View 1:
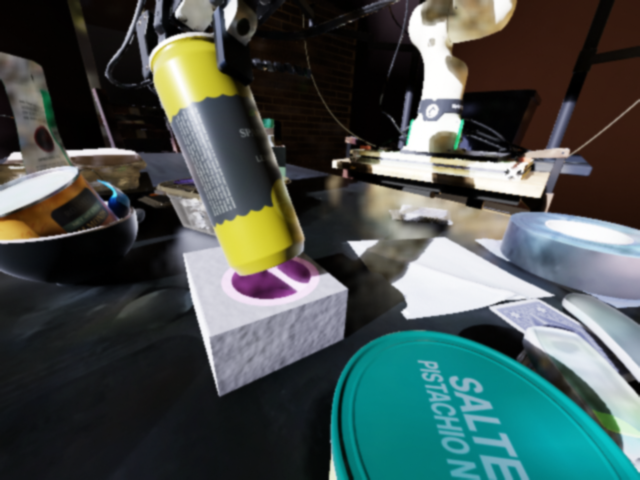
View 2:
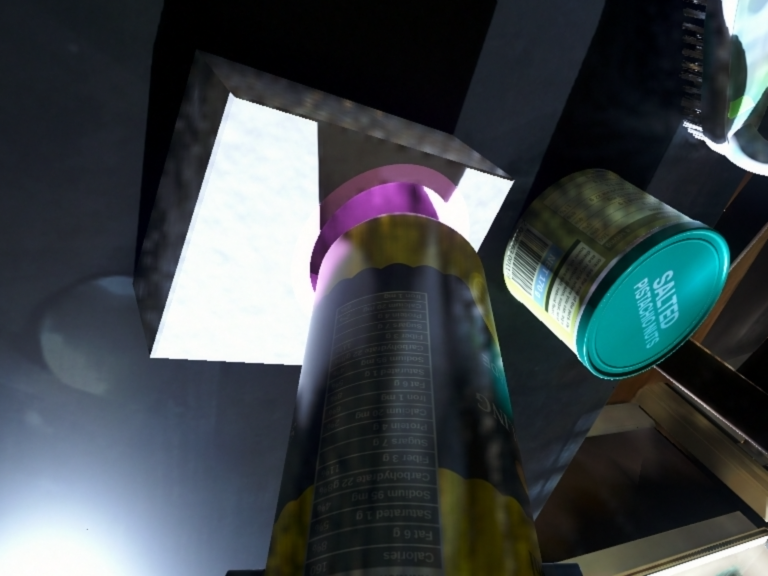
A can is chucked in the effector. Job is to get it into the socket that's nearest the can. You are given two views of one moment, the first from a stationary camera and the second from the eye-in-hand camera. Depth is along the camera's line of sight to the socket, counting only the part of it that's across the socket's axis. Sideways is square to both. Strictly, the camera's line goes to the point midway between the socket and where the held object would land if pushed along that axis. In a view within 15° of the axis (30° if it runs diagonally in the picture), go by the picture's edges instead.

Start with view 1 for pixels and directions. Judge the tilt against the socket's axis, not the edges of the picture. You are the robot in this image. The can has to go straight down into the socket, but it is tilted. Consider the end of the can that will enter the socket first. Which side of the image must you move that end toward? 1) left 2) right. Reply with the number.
1
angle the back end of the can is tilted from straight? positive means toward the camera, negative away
-19°
